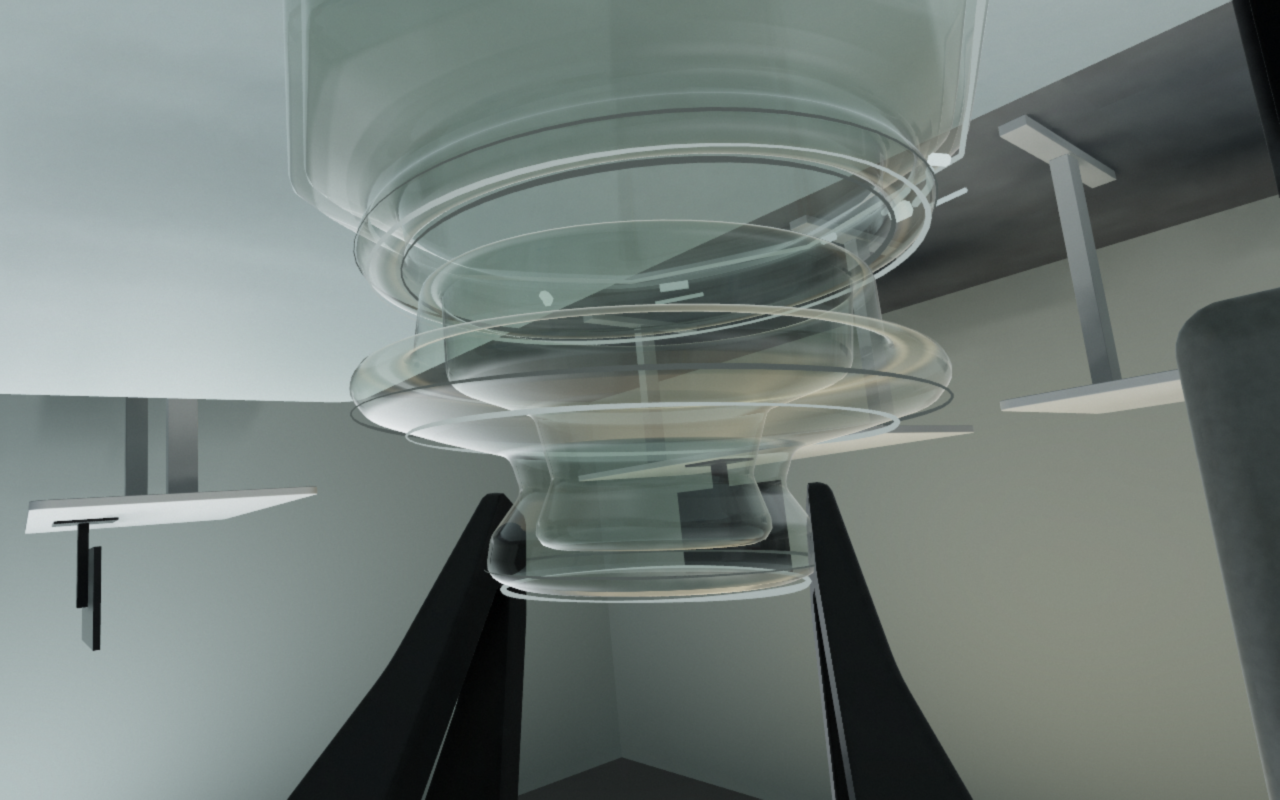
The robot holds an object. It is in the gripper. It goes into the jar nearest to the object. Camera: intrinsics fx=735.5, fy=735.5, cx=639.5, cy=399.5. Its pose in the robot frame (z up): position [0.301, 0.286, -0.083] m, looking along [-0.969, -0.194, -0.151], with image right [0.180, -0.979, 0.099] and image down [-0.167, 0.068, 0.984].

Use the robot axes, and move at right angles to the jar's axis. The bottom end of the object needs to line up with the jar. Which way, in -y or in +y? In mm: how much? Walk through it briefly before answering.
Move right ≈ 0.3 mm, along [0.22, -0.98, 0.00]
Move away from the camera ≈ -1.9 mm, along [-0.98, -0.22, 0.00]
y: 0.3 × -0.98 + -1.9 × -0.22 = 0.1 mm
Answer: +y, 0.1 mm
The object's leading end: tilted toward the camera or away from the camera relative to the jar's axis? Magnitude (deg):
Toward, 1 degree
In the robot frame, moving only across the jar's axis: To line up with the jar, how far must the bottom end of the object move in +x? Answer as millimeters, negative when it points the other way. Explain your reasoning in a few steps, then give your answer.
Move right ≈ 0.3 mm, along [0.22, -0.98, 0.00]
Move away from the camera ≈ -1.9 mm, along [-0.98, -0.22, 0.00]
x: 0.3 × 0.22 + -1.9 × -0.98 = 1.9 mm
Answer: 1.9
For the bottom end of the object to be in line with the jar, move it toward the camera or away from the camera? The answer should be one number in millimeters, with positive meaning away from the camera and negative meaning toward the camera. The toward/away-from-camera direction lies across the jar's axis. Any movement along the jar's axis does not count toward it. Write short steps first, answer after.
Leading end at (646, 299), jar at (645, 274)
Gap along the axis ≈ 4.0 mm
Pushed straight in, it lands at (644, 277)
Its miss has a component of 3.4 px away from the camera
Scale that way ≈ 1.8 px/mm
Offset = 3.4 / 1.8 = 1.9 mm
Answer: -1.9
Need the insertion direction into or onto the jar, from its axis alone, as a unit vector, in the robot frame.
[0.00, 0.00, -1.00]
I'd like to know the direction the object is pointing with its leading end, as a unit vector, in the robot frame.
[0.03, -0.06, -1.00]
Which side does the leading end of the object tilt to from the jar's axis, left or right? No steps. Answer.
Right
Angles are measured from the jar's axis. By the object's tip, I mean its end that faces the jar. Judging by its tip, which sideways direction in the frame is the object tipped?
Right
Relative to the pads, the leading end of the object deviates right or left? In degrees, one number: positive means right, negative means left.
0
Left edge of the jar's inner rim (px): (412, 299)
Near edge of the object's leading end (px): (637, 216)
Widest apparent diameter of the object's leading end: 454 px
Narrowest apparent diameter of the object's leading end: 129 px
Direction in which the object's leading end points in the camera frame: [-0.03, -0.99, 0.14]
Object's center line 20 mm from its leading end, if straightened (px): (658, 411)
